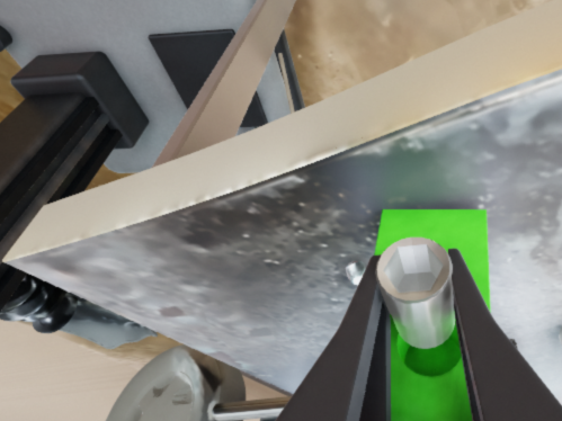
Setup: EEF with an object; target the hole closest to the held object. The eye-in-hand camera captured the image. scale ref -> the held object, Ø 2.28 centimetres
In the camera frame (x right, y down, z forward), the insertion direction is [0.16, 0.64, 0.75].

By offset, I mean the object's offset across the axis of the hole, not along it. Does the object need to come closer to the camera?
Yes.

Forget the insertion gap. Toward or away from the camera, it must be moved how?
Toward the camera

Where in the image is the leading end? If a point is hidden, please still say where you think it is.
(425, 319)

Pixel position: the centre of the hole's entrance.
(429, 341)

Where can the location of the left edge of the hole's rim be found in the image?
(397, 347)

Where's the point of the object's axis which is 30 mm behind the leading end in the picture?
(416, 280)

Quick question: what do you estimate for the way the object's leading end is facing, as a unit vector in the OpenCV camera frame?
[0.18, 0.63, 0.76]

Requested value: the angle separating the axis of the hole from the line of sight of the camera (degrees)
21°

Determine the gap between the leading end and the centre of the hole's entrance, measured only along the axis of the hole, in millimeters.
3.5 mm

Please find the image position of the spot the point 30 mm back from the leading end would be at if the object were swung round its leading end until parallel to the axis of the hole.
(417, 279)

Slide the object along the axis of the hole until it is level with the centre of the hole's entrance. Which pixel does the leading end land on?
(425, 323)

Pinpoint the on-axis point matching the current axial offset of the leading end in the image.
(429, 338)
